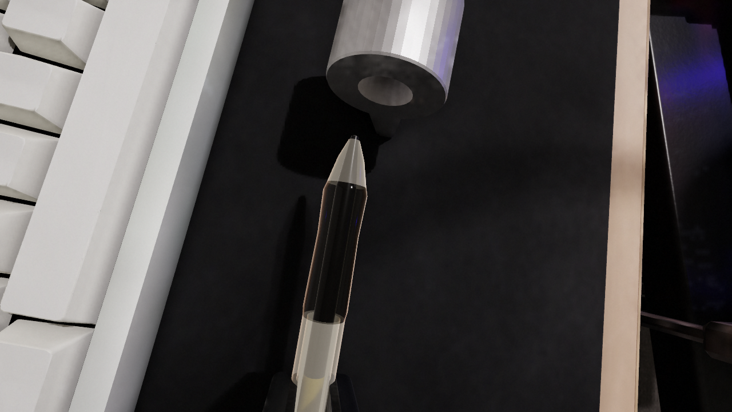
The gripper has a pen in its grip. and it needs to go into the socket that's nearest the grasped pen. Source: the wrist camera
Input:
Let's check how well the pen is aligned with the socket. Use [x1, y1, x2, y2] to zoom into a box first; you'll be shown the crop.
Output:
[240, 0, 510, 270]
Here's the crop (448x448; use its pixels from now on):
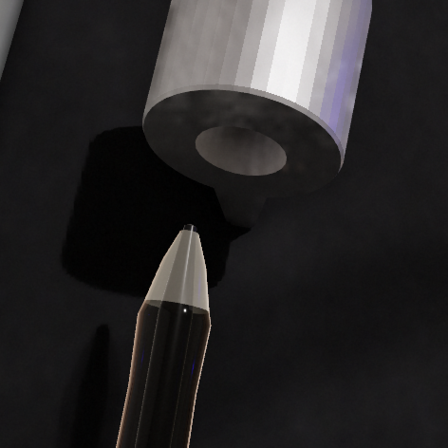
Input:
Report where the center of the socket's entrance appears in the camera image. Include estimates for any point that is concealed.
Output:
x=240, y=153
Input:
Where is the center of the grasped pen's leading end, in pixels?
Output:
x=190, y=224
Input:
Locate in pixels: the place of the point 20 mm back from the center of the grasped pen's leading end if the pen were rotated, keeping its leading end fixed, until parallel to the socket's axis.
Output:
x=163, y=346
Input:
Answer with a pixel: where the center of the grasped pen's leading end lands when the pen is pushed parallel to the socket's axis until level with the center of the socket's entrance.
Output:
x=209, y=143
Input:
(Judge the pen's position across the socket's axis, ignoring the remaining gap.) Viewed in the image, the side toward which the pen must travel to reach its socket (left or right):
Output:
Right
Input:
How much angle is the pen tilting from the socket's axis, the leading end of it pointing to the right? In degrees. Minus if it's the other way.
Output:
-3
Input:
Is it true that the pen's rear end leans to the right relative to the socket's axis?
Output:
yes
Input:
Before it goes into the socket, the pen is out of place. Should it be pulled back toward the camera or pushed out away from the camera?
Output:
Pushed out
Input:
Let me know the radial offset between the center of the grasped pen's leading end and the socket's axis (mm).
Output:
5
